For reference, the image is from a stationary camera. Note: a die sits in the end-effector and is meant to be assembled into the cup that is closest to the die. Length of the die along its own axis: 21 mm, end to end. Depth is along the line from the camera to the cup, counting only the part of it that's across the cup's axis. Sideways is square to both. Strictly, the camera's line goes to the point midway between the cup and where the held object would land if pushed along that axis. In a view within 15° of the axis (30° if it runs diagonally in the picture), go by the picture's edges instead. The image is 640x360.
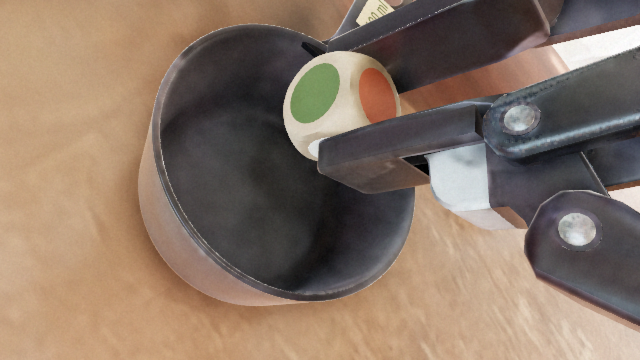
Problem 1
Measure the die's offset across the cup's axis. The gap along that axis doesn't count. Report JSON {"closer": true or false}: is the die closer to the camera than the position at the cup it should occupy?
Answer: {"closer": true}

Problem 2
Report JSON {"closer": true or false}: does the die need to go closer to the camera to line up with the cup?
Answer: {"closer": false}

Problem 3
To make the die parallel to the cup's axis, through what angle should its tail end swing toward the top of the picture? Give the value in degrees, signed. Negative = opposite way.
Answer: 18

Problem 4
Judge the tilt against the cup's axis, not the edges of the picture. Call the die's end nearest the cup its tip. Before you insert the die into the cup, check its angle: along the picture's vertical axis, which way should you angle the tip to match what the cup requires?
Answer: Down

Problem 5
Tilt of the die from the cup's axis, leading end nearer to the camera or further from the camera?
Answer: nearer

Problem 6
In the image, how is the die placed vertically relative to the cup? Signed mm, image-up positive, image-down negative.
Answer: +4.0 mm

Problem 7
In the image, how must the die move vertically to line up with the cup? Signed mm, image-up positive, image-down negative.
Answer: -4.0 mm
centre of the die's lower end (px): [310, 122]
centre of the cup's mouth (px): [304, 147]
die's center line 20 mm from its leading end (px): [374, 101]
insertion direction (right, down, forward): [-0.54, 0.39, 0.75]
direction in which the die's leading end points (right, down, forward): [-0.74, 0.16, 0.65]
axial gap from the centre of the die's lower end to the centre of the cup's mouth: 10.3 mm
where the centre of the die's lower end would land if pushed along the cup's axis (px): [291, 140]
